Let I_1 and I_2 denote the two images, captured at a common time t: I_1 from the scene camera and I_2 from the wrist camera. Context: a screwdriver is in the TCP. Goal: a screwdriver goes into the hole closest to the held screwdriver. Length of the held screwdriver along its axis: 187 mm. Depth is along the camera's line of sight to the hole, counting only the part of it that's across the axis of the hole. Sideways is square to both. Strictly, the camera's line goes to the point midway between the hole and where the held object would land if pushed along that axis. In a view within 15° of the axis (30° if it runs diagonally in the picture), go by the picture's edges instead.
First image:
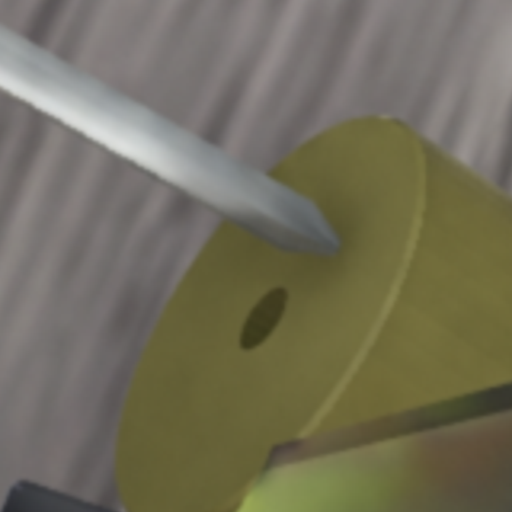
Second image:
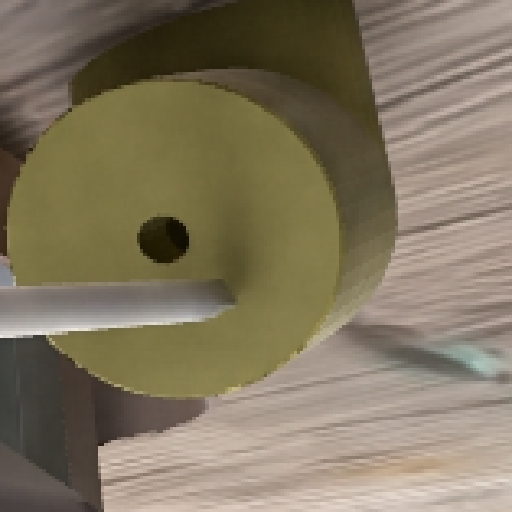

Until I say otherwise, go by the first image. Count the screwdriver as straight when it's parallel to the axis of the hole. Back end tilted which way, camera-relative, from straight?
Away from the camera.
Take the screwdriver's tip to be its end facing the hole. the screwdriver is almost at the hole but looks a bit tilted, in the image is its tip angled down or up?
its tip is angled up.
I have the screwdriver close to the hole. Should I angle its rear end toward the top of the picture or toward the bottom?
Top
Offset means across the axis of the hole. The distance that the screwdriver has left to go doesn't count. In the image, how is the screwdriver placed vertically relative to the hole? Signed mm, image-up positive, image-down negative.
+8.4 mm
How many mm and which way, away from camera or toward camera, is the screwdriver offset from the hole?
6.6 mm toward the camera.
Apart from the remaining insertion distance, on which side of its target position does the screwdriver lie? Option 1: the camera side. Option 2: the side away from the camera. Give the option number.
1
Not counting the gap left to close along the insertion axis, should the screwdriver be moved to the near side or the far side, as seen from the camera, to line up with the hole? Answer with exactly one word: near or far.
far
